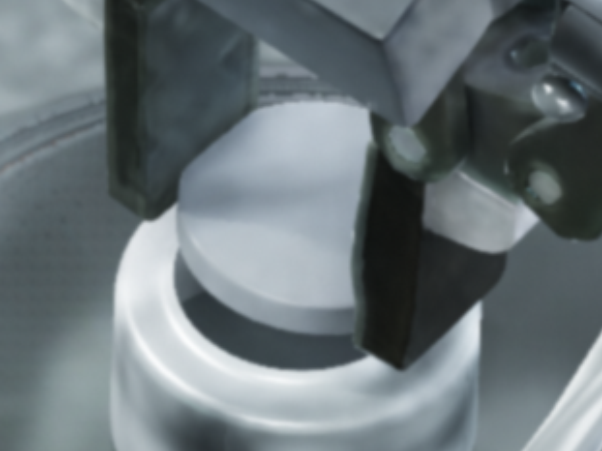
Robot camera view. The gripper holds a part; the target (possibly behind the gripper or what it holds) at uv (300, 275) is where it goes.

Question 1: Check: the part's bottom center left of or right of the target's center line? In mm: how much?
1.8 mm right

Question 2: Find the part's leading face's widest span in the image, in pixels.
285

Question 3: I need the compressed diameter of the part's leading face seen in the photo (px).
205

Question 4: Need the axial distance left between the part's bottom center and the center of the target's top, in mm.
5.3

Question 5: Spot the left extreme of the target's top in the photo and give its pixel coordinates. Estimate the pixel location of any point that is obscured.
(166, 268)

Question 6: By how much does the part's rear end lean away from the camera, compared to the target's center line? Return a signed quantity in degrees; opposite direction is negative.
1

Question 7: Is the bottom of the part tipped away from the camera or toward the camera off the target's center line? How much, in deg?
1 deg toward

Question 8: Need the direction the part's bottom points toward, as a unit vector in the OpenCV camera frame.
[-0.07, 0.71, 0.70]

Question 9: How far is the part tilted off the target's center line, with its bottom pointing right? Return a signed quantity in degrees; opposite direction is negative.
-2

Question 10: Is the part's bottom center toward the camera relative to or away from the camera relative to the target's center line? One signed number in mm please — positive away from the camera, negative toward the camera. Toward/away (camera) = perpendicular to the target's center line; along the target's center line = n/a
2.4

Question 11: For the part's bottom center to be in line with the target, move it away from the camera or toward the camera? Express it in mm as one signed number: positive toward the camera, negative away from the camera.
2.4

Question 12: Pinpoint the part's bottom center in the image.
(318, 232)

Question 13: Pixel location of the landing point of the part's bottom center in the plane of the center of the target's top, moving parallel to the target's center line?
(316, 262)
